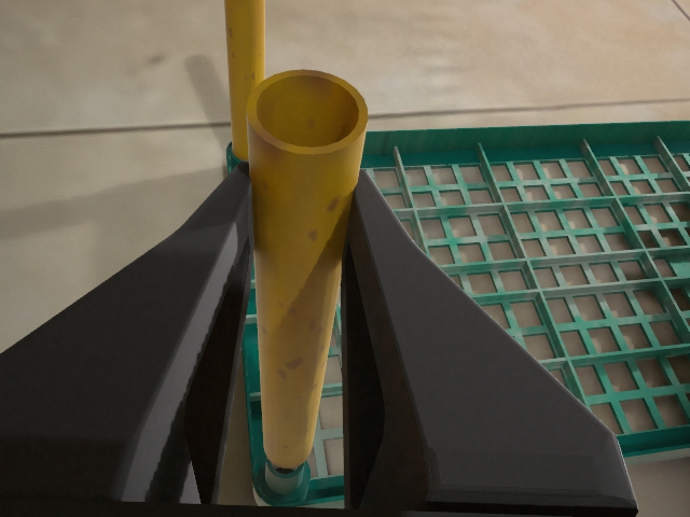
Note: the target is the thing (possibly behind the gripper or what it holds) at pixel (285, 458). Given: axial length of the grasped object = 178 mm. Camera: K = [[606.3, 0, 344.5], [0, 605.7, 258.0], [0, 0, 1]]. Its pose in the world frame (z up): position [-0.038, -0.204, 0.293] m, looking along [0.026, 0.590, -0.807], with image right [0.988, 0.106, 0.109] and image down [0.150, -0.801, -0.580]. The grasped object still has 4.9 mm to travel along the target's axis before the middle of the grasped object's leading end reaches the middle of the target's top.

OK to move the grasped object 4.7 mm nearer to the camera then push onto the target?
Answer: Yes. It's already straight, so go ahead.
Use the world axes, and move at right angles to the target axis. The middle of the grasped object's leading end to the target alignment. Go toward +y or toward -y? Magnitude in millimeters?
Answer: 4.7 mm -y
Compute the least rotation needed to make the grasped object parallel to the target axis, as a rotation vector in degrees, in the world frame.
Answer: [-2, 1, 0]
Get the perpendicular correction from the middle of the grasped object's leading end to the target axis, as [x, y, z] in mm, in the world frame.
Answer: [-0.1, -4.7, 0.0]
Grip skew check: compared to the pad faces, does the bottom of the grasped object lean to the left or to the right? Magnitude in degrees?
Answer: 0°
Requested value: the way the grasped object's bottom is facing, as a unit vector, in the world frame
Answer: [0.01, 0.03, -1.00]
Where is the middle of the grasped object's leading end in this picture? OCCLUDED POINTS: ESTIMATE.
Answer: [288, 443]
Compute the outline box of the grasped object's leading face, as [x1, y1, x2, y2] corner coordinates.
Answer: [263, 419, 312, 468]
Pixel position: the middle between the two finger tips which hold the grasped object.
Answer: [302, 188]
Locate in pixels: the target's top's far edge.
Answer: [287, 439]
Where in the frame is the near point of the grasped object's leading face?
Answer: [285, 468]
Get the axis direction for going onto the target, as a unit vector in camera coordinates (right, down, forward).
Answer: [-0.11, 0.58, 0.81]
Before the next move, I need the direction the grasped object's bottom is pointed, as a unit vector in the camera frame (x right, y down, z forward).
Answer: [-0.10, 0.55, 0.83]
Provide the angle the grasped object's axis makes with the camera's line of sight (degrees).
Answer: 17
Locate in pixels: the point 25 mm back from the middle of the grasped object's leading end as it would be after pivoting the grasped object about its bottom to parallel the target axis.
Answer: [290, 421]
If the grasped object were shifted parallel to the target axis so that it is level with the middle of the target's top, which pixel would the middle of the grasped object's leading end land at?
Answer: [287, 447]
